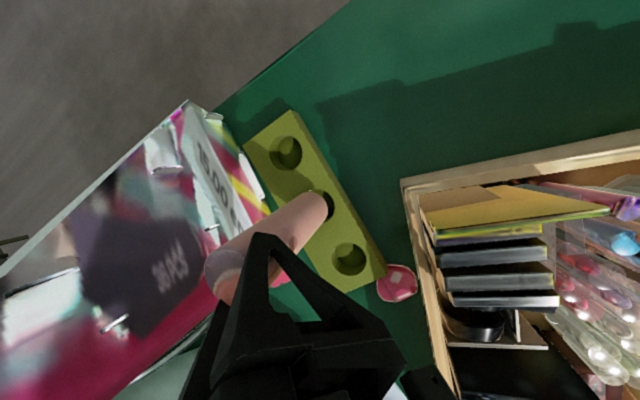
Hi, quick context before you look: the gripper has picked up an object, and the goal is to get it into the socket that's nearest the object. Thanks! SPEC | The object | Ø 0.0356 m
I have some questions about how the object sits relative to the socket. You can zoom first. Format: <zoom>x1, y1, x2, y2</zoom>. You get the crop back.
<zoom>260, 170, 360, 270</zoom>
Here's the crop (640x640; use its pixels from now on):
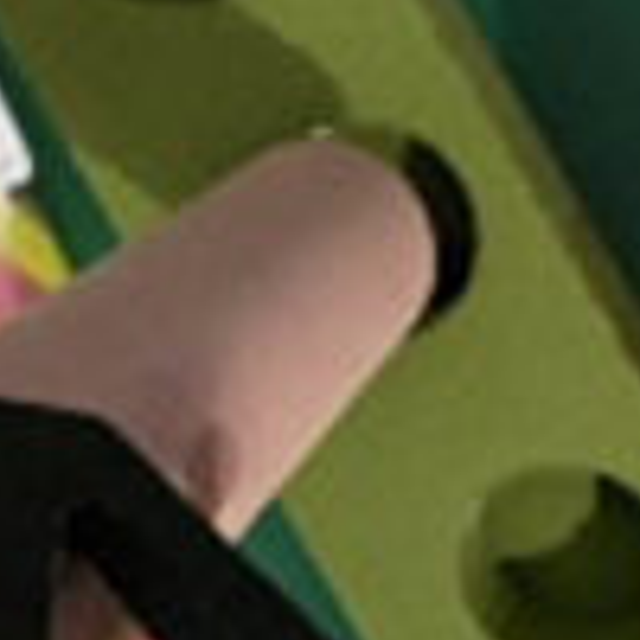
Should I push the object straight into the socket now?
Not yet. Swing the object's back end 4.4° toward the top of the picture, pivoting on its leading end. Shift the object 1 mm to the right and 2 mm toward the bottom of the picture. Then guide it straight in.
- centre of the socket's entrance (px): (366, 234)
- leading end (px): (326, 248)
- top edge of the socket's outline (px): (365, 121)
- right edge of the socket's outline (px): (478, 241)
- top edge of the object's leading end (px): (323, 136)
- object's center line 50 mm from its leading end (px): (199, 362)
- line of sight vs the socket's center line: 20.1°
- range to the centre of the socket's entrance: 26.5 cm
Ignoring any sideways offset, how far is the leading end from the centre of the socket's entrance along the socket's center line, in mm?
Unclear at this size: roughly 13 to 40 mm. A closer look would help.
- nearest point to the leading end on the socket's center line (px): (334, 258)
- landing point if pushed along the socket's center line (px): (358, 225)
